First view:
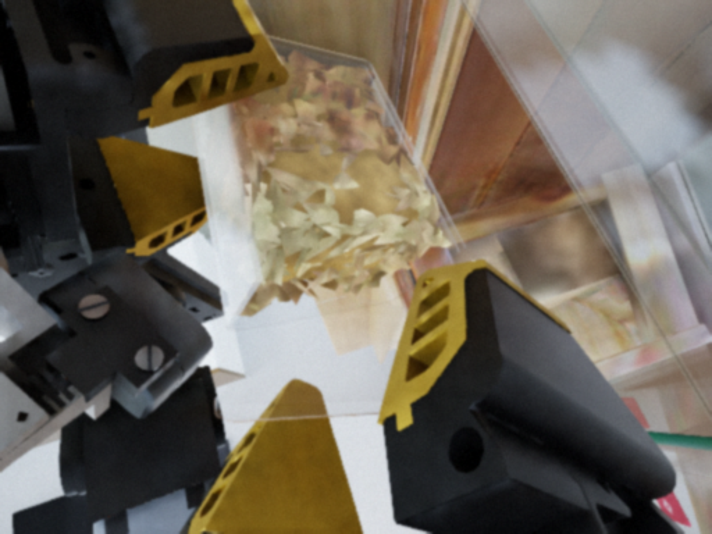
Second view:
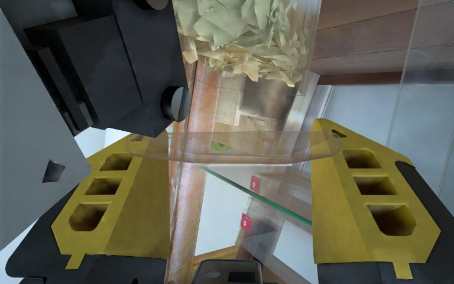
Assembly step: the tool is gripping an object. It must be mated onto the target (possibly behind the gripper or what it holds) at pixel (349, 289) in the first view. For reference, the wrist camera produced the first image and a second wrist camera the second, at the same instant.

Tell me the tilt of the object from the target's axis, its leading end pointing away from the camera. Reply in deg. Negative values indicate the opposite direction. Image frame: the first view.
+15

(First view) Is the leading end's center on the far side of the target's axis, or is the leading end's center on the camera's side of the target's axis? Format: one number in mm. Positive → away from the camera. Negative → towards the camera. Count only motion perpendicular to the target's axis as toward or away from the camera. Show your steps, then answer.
The first view: leading end at (373, 364), target at (349, 289)
The second view: leading end at (237, 147), target at (232, 78)
Let g be the gap along the axis, d the offset away from the first view's camera, and s the offset to the right in the first view
s ≈ -0.2 mm
In the first view it looks 27.9 mm out along the axis: 0.96 g + 0.28 d = 27.9
In the second view it looks 7.5 mm across the axis (right is positive): -0.53 d + 0.85 s = 7.5
Solving: g = 33.3 mm, d = -14.5 mm
So: -14.5

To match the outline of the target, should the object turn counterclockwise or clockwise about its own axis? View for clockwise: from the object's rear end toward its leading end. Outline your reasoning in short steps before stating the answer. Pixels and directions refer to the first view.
Across its leading end, its midline runs from (319, 403) to (443, 314)
Matched to the target, that would run from (339, 401) to (421, 312)
So it's rolled about 17° clockwise
So: counterclockwise
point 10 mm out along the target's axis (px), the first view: (356, 311)
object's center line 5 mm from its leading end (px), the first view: (378, 377)
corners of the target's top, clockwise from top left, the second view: (108, 45), (274, 51), (307, 98), (216, 88)
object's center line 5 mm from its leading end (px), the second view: (237, 158)
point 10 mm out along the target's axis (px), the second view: (229, 97)
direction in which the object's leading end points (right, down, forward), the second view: [0.01, -0.99, 0.12]
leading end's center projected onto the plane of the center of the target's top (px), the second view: (248, 76)
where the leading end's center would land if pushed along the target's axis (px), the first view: (345, 279)

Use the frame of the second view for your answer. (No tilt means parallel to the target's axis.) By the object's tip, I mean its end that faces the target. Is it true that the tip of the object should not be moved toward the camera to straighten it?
No

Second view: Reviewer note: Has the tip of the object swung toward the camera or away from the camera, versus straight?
The tip has swung 13° away from the camera.
